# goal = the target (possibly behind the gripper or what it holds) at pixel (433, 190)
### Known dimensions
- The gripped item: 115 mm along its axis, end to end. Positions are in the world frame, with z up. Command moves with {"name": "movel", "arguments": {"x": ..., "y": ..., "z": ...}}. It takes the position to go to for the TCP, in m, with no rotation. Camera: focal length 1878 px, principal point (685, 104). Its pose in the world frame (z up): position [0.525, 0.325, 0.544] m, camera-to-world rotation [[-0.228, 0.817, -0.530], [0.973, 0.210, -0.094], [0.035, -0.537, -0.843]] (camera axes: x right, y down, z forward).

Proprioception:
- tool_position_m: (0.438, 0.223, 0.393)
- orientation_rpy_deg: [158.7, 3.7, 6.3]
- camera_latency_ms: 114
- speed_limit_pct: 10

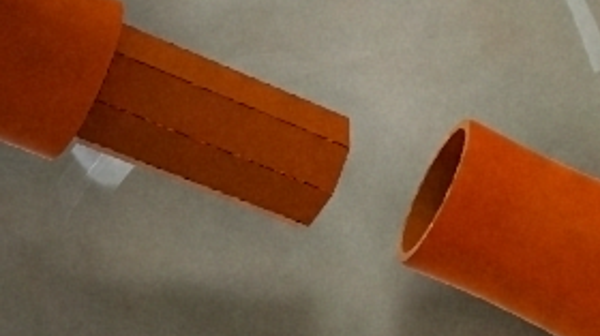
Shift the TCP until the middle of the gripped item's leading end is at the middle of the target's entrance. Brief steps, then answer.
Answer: Now at (0.438, 0.223, 0.393)
Move by (-0.001, 0.012, 0.000)
x: 0.438 - 0.001 = 0.437
y: 0.223 + 0.012 = 0.235
z: 0.393 + 0.000 = 0.393
Answer: {"name": "movel", "arguments": {"x": 0.437, "y": 0.235, "z": 0.393}}
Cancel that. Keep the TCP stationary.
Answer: {"name": "movel", "arguments": {"x": 0.438, "y": 0.223, "z": 0.393}}
